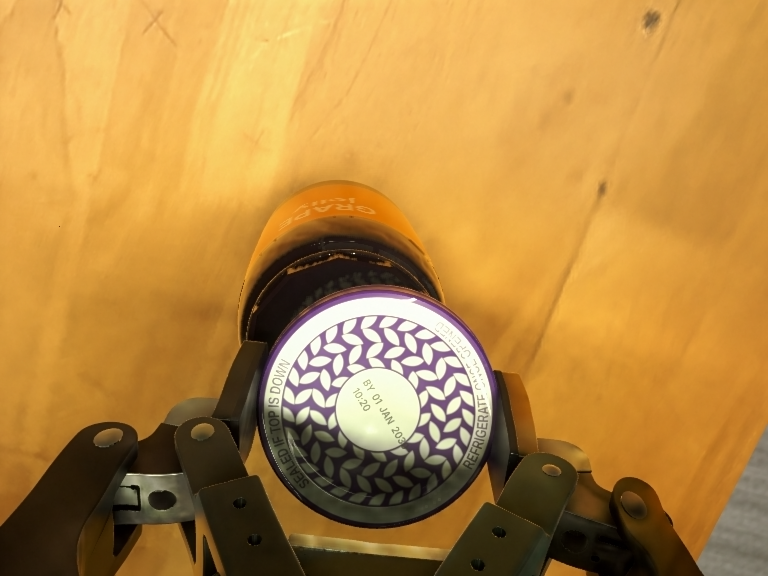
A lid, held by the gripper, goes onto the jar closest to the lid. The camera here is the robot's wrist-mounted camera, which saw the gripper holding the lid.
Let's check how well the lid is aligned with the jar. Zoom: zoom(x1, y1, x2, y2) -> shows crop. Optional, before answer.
zoom(170, 170, 570, 570)
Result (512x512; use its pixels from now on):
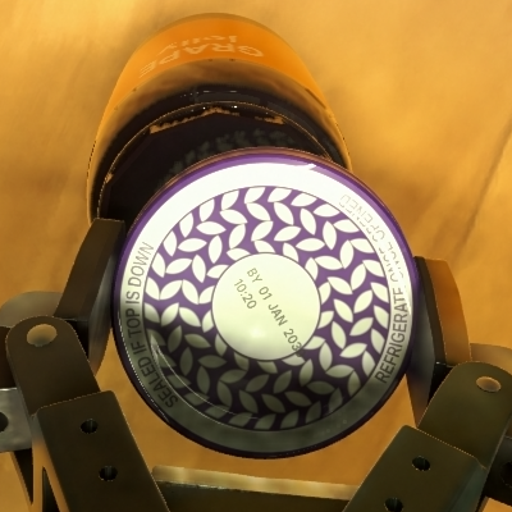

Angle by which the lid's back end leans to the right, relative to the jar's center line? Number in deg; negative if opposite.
-3

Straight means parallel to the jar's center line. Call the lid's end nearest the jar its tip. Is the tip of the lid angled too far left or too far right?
Too far right

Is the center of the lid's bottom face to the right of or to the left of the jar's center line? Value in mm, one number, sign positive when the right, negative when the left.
7.5

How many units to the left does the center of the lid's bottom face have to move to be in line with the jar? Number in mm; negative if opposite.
7.5

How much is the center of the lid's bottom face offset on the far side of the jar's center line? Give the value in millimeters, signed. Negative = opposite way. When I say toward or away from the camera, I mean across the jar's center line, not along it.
9.2

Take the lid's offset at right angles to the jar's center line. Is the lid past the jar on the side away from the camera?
Yes

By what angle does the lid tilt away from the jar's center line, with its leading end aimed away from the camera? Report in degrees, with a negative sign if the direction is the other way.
13
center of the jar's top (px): (224, 236)
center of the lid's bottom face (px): (265, 297)
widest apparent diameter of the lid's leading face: 303 px
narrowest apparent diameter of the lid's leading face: 296 px
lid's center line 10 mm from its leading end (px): (266, 309)
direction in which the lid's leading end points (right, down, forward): [-0.01, -0.07, 1.00]
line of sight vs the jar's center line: 22°
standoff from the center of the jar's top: 15.9 mm
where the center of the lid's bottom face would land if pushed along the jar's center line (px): (260, 267)
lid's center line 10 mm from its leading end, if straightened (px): (269, 318)
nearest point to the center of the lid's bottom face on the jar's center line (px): (227, 264)
